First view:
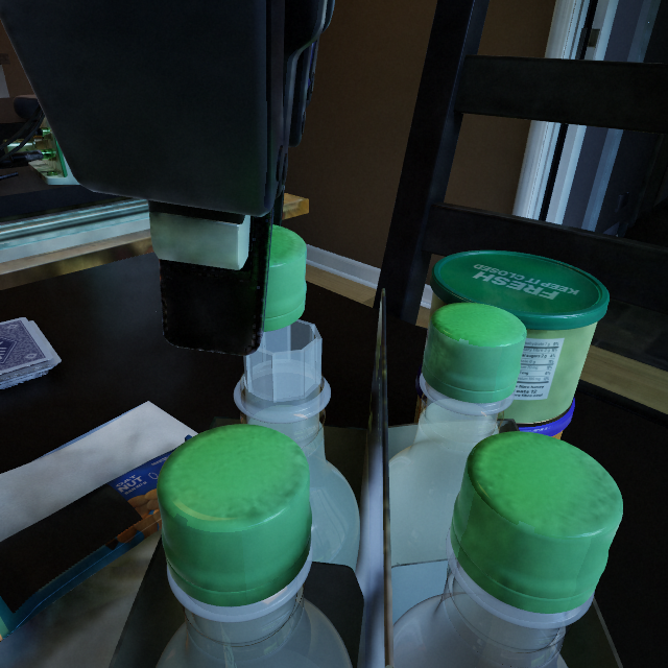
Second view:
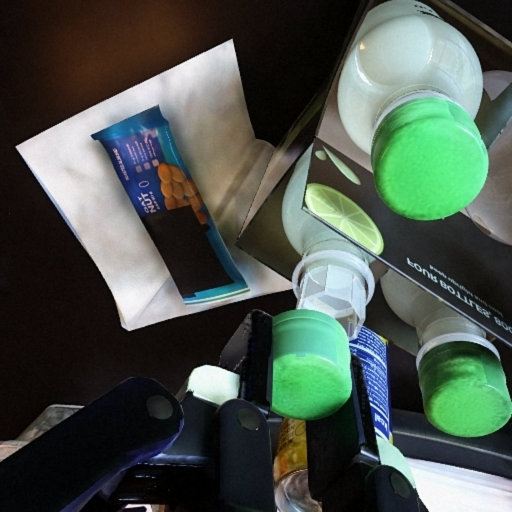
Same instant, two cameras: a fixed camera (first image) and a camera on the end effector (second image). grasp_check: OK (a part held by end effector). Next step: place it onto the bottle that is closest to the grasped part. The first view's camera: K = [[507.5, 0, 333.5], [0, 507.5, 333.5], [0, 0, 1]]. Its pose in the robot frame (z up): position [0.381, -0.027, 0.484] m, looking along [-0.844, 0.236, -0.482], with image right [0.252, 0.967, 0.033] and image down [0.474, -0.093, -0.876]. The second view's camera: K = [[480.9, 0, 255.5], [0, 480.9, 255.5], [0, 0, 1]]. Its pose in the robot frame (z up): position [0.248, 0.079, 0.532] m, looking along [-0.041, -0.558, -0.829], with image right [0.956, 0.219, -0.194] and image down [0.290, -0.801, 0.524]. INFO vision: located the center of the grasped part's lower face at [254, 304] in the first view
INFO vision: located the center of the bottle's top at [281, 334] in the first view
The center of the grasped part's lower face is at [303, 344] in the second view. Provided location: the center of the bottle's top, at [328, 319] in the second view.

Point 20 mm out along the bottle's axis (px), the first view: [280, 261]
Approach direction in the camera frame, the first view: [-0.03, 0.88, 0.48]
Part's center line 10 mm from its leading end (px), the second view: [303, 369]
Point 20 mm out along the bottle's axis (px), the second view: [323, 368]
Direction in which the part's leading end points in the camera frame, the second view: [0.08, -0.53, 0.84]
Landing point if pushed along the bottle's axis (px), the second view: [305, 328]
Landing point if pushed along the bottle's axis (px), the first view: [255, 327]
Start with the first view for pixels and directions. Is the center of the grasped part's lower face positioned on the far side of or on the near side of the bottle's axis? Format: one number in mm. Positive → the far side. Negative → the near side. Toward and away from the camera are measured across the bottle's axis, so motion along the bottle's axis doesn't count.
5
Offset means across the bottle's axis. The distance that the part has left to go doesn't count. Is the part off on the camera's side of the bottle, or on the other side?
the other side
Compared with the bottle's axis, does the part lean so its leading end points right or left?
Left
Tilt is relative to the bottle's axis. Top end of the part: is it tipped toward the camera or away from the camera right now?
toward
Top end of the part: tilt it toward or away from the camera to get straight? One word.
away
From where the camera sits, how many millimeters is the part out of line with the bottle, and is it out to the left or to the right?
7 mm, to the left
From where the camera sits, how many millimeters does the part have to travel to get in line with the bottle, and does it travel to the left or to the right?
7 mm, to the right
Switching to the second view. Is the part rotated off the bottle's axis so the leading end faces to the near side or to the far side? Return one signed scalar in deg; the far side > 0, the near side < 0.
1
